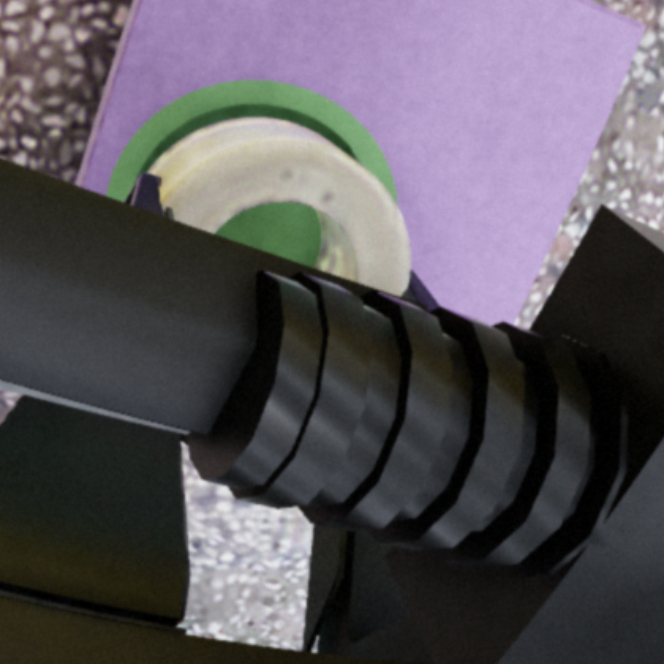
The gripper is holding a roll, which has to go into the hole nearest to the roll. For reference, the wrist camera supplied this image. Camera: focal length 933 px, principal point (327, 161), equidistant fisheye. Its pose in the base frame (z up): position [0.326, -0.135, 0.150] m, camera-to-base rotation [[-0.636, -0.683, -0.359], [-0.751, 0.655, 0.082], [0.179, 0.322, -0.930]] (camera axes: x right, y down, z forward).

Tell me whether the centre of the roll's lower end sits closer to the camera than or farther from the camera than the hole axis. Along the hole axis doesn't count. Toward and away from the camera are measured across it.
Closer
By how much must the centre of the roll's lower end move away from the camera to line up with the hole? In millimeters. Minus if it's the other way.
3
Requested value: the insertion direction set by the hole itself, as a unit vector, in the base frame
[0.00, 0.00, -1.00]
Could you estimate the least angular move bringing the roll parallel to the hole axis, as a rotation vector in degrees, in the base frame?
[-8, 2, 0]
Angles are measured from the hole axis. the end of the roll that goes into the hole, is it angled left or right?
left
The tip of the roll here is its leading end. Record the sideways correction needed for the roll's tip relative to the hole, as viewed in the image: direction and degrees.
Right, 8.0°
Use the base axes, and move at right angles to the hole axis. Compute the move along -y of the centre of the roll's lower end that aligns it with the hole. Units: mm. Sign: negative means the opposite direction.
0
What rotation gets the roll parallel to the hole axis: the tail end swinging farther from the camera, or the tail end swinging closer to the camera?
Farther
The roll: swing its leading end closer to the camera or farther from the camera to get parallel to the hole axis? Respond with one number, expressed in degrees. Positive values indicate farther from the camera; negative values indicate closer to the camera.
-2.2
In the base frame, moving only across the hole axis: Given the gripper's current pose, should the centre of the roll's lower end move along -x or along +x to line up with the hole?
-x
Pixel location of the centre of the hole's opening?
(253, 223)
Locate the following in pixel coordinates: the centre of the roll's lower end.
(250, 241)
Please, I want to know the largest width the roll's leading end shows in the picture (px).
252 px
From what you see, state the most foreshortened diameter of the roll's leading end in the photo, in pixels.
235 px
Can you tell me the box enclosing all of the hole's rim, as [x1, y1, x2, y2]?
[128, 103, 375, 333]
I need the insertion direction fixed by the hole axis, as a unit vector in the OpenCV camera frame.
[-0.18, -0.32, 0.93]
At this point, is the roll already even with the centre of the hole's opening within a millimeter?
No
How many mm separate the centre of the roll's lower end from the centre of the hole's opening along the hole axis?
14 mm
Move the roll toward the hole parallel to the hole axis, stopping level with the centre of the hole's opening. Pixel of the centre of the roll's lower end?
(242, 210)
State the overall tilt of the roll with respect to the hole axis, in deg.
8.3°
